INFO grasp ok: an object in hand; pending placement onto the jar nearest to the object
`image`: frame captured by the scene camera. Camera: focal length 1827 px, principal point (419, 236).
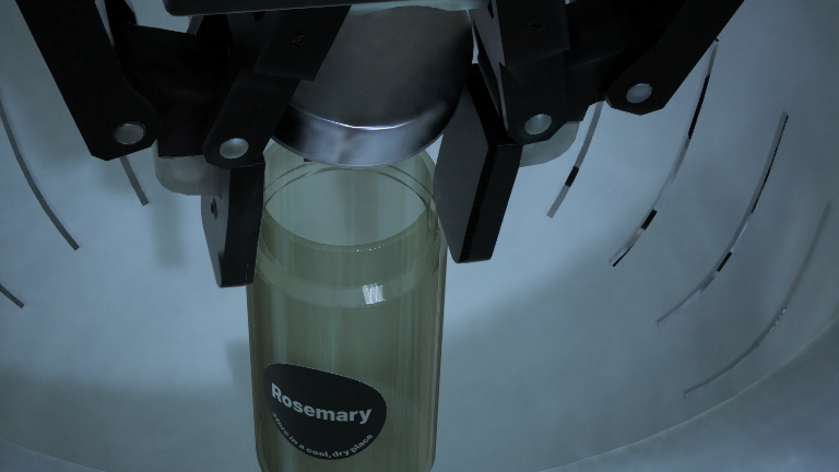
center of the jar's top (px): (345, 182)
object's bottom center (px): (347, 70)
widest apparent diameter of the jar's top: 189 px
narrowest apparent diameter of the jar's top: 132 px
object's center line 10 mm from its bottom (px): (355, 40)
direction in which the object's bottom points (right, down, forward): [-0.18, 0.49, 0.85]
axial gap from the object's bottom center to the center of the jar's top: 30 mm
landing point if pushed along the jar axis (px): (347, 184)
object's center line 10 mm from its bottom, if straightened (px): (347, 29)

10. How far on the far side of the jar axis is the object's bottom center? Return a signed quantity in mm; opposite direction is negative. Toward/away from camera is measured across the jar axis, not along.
0

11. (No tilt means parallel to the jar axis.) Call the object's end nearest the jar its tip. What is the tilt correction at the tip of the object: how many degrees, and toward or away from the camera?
15° toward the camera

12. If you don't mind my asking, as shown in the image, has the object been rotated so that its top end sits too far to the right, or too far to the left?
Its top end sits 8° too far to the right.

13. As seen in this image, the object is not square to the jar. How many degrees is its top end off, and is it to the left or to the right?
8 degrees, to the right
